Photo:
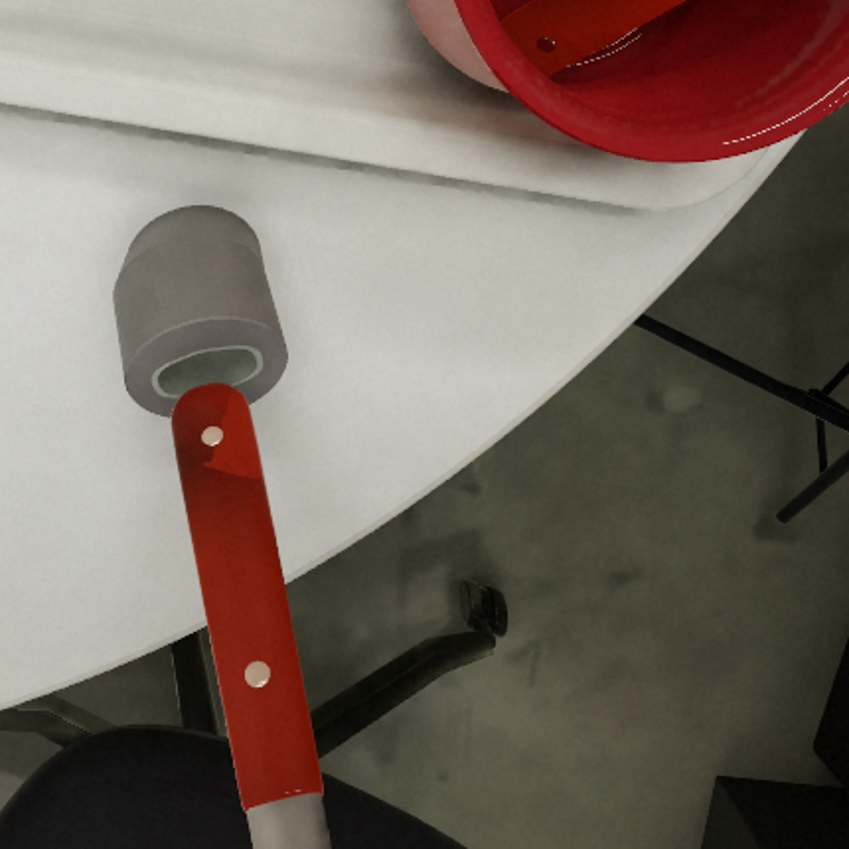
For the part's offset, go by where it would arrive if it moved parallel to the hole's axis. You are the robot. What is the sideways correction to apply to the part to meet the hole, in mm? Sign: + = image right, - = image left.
+1 mm
